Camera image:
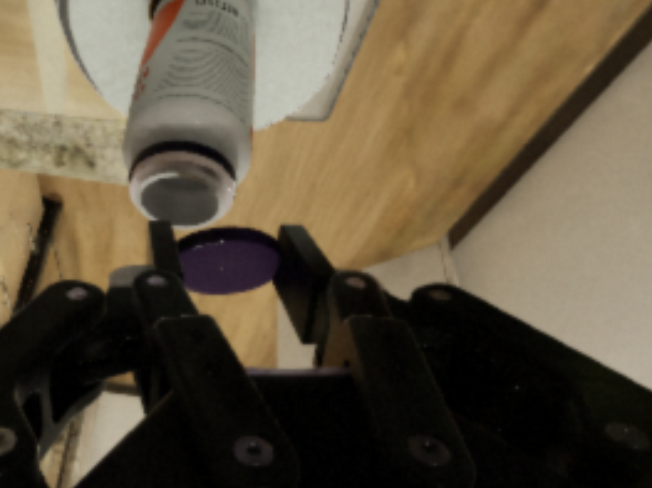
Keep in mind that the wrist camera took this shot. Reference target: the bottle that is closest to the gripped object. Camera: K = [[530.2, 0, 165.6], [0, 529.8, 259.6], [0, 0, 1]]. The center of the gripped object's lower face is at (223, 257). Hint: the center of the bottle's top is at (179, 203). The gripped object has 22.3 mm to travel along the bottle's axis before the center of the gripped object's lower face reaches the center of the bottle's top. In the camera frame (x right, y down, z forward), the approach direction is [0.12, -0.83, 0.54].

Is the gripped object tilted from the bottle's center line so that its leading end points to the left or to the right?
left

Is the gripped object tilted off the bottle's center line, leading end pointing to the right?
no

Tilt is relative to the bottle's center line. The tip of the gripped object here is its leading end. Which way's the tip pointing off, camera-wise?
Toward the camera.

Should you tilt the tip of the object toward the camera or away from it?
away

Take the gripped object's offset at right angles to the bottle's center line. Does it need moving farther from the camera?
Yes.

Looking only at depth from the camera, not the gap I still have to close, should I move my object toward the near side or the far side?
Toward the far side.
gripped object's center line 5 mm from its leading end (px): (224, 270)
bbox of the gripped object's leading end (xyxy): [165, 226, 282, 283]
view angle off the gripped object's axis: 61°
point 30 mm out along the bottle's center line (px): (169, 275)
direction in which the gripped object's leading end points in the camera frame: [-0.02, -0.88, 0.48]
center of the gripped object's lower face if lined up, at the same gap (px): (172, 255)
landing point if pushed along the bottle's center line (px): (227, 204)
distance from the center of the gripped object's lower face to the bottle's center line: 16.9 mm
